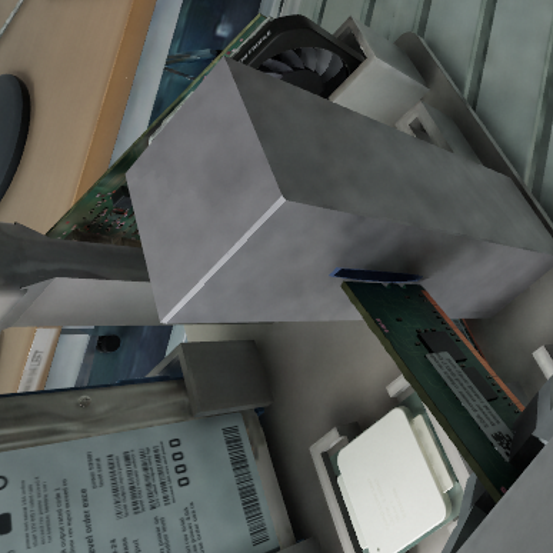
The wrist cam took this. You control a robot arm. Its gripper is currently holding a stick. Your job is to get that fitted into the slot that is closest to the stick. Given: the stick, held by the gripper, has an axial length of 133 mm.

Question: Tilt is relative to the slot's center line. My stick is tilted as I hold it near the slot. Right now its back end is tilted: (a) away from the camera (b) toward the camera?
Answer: b
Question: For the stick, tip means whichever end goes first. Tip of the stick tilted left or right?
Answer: Left
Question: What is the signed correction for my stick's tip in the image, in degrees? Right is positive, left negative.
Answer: 10°
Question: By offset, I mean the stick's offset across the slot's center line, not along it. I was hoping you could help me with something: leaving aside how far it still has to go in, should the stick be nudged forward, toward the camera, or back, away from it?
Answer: forward
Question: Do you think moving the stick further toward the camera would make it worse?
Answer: No
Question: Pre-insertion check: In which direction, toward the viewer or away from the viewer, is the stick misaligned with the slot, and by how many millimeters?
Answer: Away from the viewer, 4 mm
